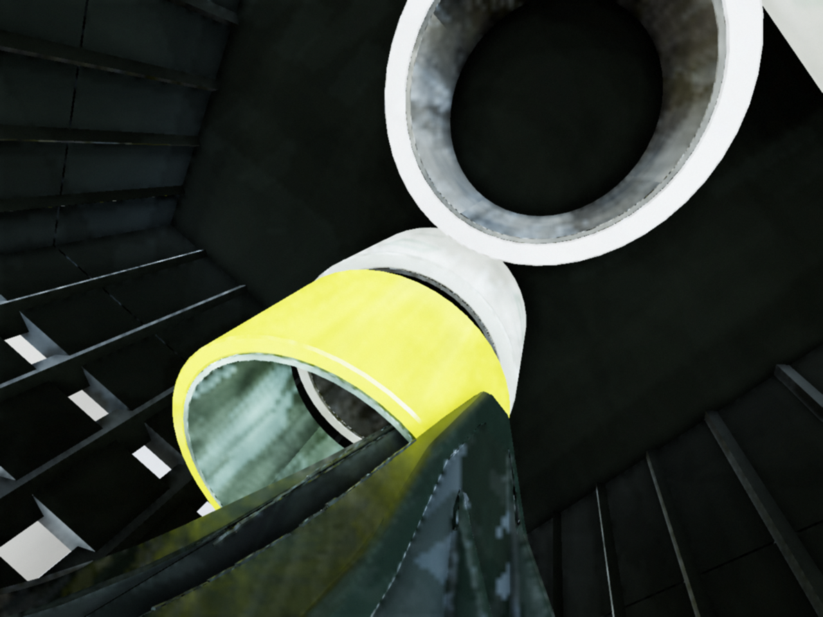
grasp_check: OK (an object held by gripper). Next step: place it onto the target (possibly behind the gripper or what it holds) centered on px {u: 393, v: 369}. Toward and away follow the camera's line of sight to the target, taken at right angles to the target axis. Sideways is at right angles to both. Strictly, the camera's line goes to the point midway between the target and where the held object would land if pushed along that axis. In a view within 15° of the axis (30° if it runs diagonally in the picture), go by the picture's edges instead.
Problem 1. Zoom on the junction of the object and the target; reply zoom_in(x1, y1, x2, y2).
zoom_in(210, 180, 620, 590)
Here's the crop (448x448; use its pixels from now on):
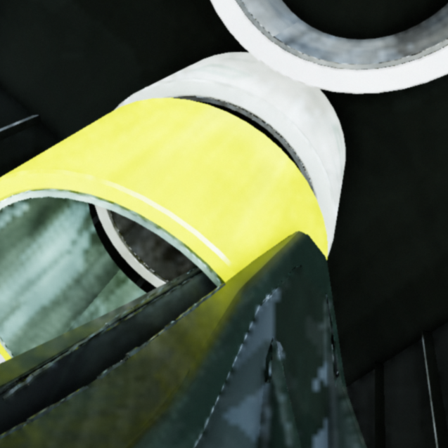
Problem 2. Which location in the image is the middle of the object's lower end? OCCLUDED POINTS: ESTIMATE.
[187, 228]
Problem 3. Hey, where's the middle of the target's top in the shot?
[200, 207]
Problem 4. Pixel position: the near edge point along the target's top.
[274, 108]
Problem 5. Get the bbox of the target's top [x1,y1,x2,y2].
[89, 80, 334, 314]
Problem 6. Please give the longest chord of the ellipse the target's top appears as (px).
262
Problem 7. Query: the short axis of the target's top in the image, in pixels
215
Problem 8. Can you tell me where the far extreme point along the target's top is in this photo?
[145, 282]
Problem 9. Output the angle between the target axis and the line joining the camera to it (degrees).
37
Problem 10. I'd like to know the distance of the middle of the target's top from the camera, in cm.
14.9 cm
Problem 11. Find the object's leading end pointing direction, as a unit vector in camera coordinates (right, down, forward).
[0.36, -0.40, 0.85]
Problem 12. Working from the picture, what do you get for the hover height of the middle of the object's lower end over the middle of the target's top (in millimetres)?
13
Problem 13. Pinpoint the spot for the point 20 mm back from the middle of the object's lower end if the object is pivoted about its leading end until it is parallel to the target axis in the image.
[159, 266]
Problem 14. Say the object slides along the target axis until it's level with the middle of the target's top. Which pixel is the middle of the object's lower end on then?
[201, 209]
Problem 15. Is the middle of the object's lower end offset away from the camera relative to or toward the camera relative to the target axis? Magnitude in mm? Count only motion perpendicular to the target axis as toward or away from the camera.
1 mm away
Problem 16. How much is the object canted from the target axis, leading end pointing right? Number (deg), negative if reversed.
0
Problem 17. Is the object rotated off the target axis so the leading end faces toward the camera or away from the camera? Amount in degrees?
4° toward
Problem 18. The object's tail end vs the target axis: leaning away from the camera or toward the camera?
away
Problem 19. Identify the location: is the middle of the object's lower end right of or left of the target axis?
right
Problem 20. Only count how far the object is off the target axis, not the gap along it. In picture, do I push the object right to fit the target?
No
